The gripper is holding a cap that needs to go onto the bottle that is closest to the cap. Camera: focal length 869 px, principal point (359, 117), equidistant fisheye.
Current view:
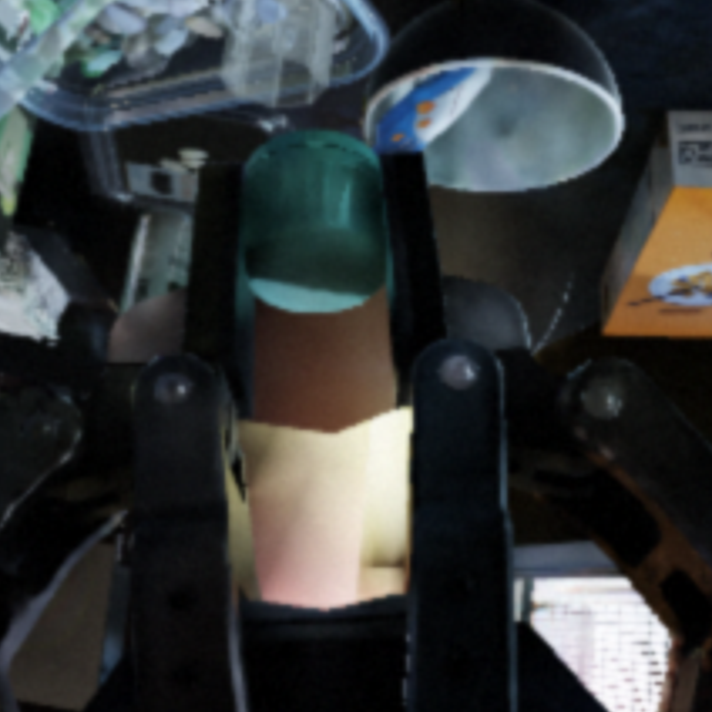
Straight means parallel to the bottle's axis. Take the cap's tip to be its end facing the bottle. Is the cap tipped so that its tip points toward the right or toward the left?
Its tip points toward the left.
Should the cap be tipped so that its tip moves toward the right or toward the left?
Its tip should move toward the right.
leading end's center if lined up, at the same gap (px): (259, 171)
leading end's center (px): (313, 177)
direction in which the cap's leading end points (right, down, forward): [-0.05, -0.70, 0.71]
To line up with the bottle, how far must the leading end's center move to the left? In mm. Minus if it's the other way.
9.6
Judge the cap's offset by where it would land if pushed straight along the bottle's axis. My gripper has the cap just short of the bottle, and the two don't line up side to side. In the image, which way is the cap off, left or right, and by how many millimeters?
Right, 9.6 mm
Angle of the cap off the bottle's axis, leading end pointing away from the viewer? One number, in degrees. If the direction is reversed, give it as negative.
16.4
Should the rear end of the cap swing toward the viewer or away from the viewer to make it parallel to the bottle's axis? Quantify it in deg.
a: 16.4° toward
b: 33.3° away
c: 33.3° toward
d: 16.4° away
d
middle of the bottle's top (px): (273, 80)
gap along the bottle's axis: 19.0 mm
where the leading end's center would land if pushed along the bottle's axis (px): (323, 87)
